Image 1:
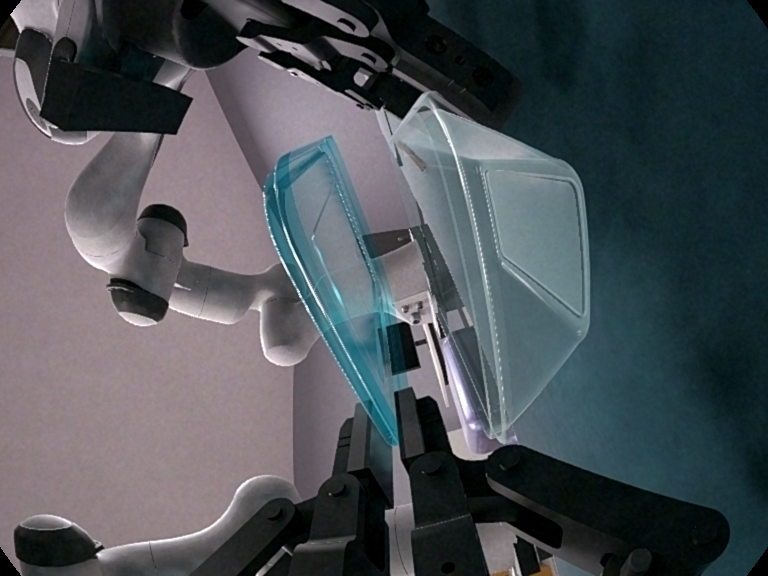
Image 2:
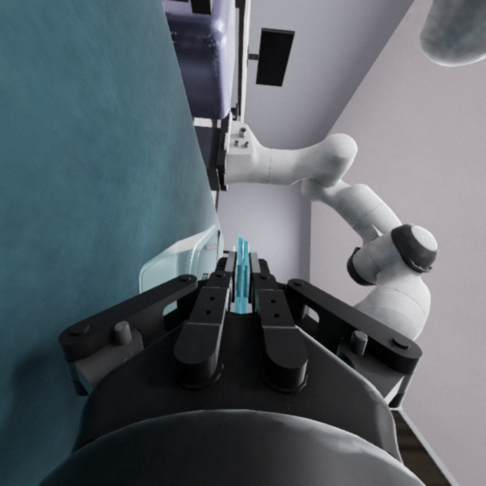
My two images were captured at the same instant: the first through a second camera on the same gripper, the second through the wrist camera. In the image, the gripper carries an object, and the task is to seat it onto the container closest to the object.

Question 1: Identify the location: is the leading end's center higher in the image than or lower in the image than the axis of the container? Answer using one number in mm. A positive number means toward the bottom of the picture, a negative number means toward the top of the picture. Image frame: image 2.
-1

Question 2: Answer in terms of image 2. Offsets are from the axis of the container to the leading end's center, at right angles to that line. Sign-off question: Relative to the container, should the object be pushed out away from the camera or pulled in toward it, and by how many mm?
In toward the camera, 5 mm

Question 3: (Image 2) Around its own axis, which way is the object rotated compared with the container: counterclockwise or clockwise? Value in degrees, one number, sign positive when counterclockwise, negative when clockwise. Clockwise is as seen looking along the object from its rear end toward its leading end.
-8

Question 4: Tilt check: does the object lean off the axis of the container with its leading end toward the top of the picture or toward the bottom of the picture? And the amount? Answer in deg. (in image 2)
down, 2°
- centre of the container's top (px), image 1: (429,253)
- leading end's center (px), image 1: (367,264)
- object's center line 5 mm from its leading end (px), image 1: (357,268)
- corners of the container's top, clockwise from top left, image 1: (420,92), (495,460), (430,299), (386,142)
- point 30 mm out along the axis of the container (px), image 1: (364,272)
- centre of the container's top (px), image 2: (208,286)
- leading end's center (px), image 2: (235,287)
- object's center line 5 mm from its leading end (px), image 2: (240,287)
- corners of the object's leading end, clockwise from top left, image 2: (237,230), (237,235), (231,395), (234,312)
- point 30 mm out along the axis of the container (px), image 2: (237,288)
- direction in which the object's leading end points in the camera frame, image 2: [-1.00, -0.04, -0.03]
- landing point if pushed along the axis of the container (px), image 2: (209,285)
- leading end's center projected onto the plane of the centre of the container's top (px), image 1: (426,247)
